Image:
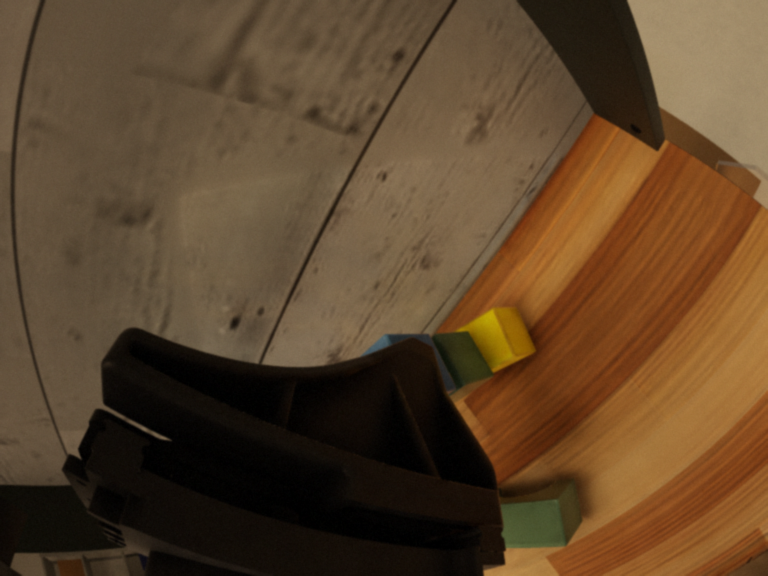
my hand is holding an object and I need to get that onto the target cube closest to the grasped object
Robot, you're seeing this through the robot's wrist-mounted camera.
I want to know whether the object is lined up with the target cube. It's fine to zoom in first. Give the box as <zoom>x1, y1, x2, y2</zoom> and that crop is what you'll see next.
<zoom>380, 310, 540, 470</zoom>
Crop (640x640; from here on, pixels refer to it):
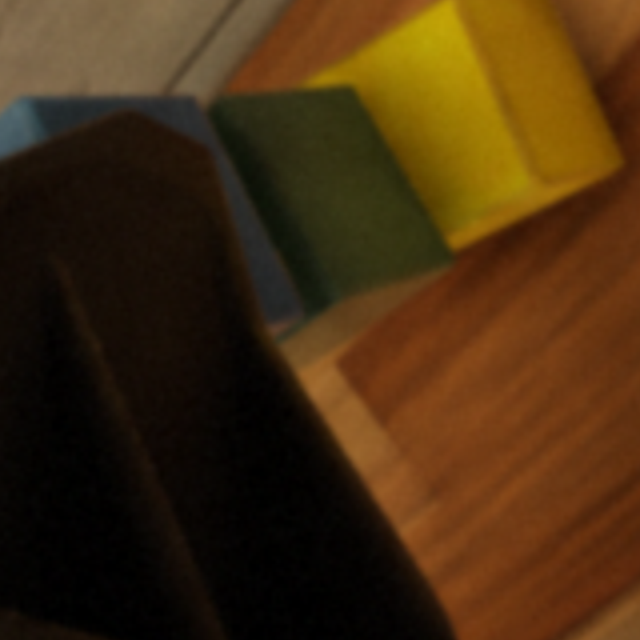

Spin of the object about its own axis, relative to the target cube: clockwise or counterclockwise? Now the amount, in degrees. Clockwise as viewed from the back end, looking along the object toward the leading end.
1.5° clockwise

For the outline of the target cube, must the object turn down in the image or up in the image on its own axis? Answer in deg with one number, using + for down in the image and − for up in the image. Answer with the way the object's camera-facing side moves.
-1.5

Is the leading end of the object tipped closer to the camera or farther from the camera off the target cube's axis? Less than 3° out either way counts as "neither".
neither

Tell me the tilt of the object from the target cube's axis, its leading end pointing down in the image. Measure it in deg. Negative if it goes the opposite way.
1.8

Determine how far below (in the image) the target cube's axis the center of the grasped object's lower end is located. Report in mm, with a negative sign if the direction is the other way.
0.0
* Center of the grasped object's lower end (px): (169, 261)
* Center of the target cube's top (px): (200, 255)
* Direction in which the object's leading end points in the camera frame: [0.71, 0.09, 0.70]
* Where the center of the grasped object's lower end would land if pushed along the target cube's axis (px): (210, 253)
